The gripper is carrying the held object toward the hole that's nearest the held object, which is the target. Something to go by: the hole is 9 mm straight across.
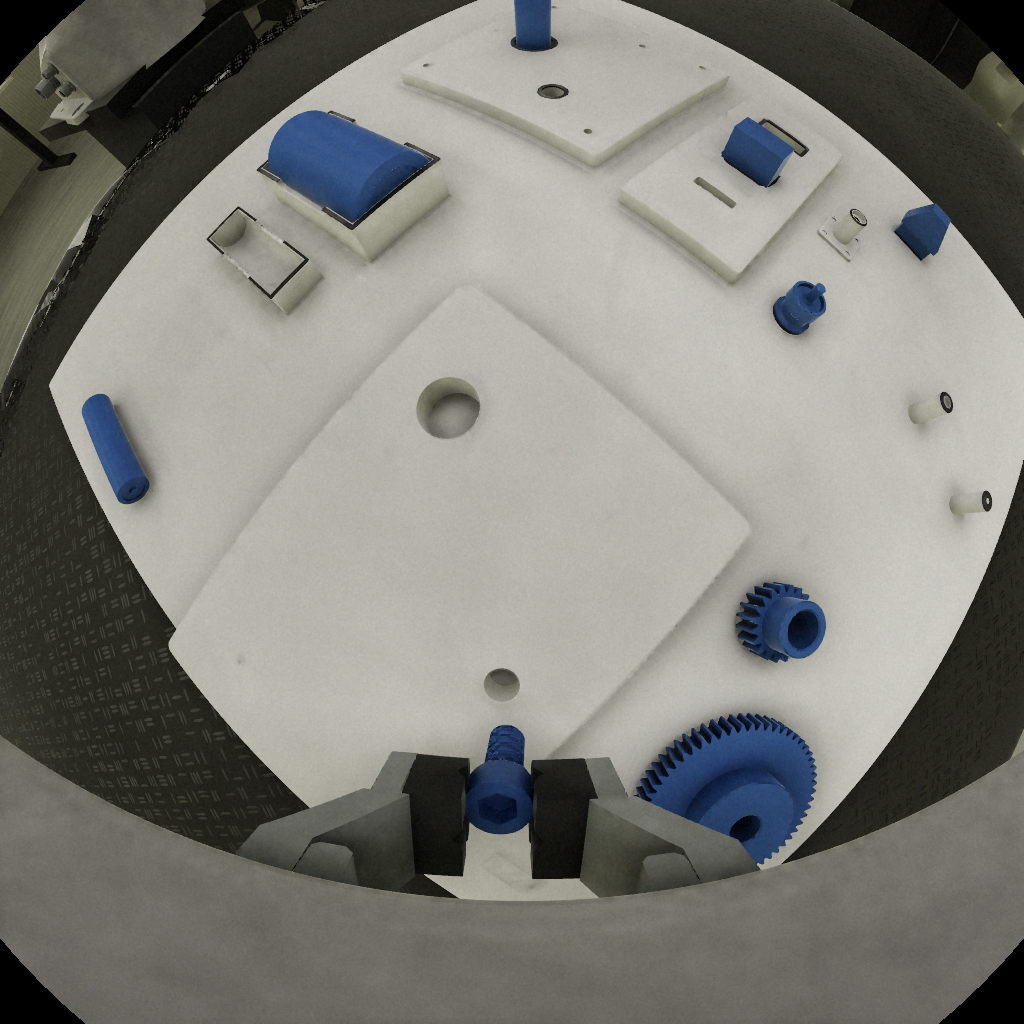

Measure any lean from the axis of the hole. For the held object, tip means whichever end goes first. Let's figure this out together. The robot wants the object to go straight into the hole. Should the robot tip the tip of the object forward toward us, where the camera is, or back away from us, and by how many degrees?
Back away from us, 3 degrees.
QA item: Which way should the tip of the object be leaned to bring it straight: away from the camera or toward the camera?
The tip should be leaned 3° away from the camera.
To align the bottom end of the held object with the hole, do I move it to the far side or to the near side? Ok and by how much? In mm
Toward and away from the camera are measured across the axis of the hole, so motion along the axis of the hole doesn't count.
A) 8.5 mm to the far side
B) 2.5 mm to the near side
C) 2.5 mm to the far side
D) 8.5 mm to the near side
D
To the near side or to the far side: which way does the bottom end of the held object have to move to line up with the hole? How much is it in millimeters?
near side, 8.5 mm
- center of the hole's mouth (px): (501, 685)
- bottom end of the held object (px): (507, 739)
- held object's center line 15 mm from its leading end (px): (502, 772)
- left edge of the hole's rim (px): (484, 682)
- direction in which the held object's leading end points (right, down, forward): [0.05, 0.01, 1.00]
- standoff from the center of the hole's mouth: 14.1 mm
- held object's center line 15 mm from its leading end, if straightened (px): (503, 768)
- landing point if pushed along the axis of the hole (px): (510, 717)
